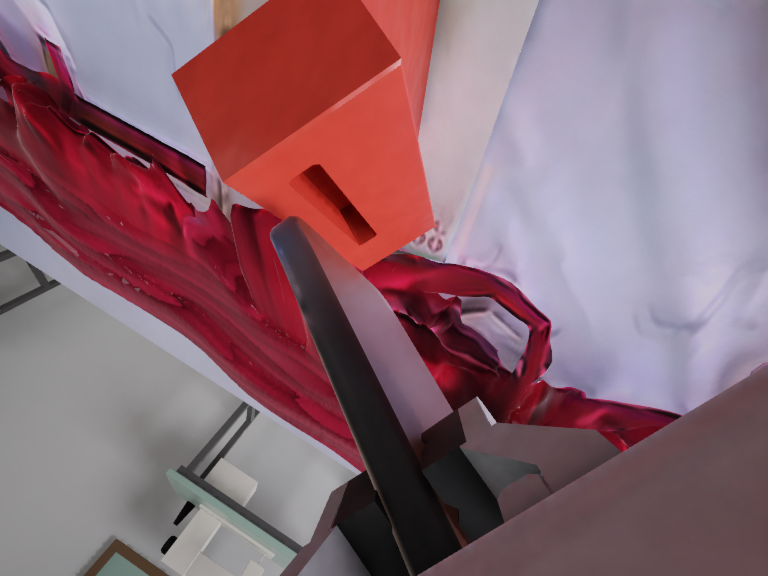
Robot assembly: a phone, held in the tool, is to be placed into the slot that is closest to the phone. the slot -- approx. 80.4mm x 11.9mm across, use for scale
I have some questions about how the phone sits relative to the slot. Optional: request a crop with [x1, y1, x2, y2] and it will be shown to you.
[140, 80, 550, 490]
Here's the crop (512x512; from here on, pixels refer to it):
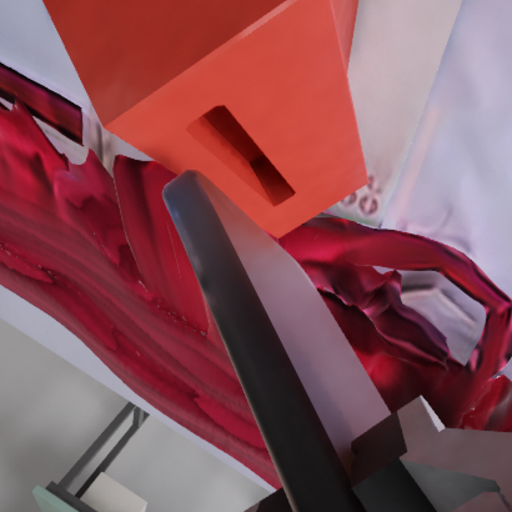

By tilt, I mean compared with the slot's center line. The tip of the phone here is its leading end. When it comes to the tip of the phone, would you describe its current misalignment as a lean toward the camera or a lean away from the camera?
Away

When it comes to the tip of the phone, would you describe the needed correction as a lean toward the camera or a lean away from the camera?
Toward

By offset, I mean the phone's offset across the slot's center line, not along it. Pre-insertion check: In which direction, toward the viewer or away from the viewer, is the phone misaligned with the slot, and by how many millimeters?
Toward the viewer, 2.2 mm

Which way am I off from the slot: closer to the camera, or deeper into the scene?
Closer to the camera.

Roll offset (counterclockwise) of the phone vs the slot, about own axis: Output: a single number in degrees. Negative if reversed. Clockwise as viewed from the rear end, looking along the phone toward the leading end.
1

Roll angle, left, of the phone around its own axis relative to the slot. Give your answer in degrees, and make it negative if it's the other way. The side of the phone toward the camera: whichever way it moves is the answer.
1
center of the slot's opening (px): (255, 169)
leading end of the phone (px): (243, 230)
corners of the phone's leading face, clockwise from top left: (164, 186), (194, 163), (295, 259), (276, 273)
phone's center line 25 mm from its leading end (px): (276, 288)
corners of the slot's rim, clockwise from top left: (182, 128), (221, 101), (297, 193), (274, 207)
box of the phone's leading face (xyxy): [164, 163, 295, 273]
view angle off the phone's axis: 52 degrees
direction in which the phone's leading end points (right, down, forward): [-0.46, -0.73, 0.51]
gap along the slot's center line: 18.3 mm
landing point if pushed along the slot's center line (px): (219, 185)
